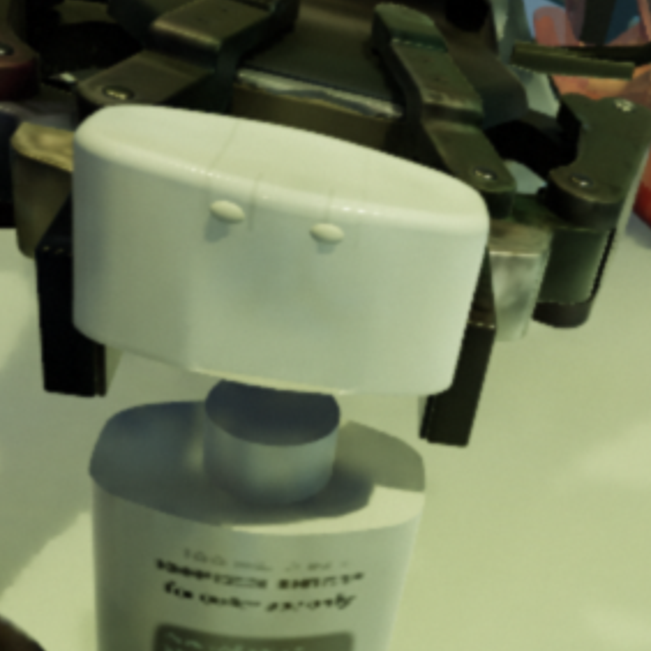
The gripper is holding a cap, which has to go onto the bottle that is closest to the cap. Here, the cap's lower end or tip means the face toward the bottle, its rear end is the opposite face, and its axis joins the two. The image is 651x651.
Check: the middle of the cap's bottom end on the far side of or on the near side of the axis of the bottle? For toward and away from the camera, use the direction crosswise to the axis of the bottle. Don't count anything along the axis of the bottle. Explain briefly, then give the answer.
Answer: Lower end at [276, 336], bottle at [274, 406]
Gap along the axis ≈ 13.3 mm
Pushed straight on, it lands at [268, 417]
Its miss has a component of 11.4 px to the near side
Scale that way ≈ 4.33 px/mm
Offset = 11.4 / 4.33 = 2.6 mm
So: Near side
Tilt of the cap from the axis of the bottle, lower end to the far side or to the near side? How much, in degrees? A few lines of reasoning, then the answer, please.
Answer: If it were straight, the cap would be seen about 57° from end-on
It's seen about 65° from end-on
Its rear end leans 65 - 57 = 8° to the far side, so its lower end points to the near side
So: Near side, 8 deg
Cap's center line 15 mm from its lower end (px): [290, 226]
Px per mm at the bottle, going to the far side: 4.3
